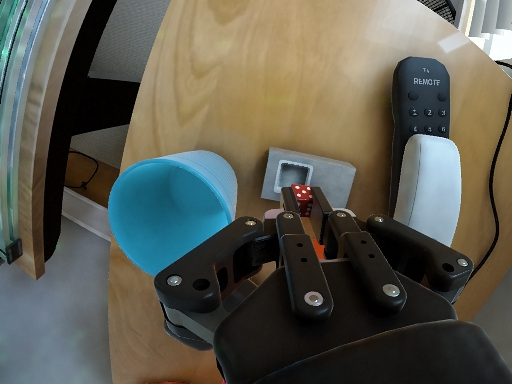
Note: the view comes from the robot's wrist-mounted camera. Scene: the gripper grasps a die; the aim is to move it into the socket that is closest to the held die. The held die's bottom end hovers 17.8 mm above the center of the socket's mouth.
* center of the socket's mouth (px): (293, 179)
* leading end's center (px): (299, 193)
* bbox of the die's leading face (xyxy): [286, 183, 313, 202]
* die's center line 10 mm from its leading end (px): (301, 203)
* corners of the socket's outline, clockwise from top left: (281, 162), (310, 167), (304, 195), (276, 190)
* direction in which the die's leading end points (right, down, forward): [0.00, -0.64, 0.77]
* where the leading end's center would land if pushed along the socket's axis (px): (297, 185)
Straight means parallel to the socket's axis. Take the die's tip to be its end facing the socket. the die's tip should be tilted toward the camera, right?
no
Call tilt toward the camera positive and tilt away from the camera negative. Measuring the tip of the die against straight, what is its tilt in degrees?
+21.4°
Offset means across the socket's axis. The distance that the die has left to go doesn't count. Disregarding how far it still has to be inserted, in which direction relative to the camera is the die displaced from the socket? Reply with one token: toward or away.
away
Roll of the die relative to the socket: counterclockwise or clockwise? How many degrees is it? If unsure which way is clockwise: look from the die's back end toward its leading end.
1.6° counterclockwise
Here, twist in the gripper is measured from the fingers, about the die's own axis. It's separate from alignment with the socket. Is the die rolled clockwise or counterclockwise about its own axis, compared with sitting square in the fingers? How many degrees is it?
6.8° clockwise
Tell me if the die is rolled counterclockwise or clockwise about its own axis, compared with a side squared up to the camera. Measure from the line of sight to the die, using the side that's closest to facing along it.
clockwise
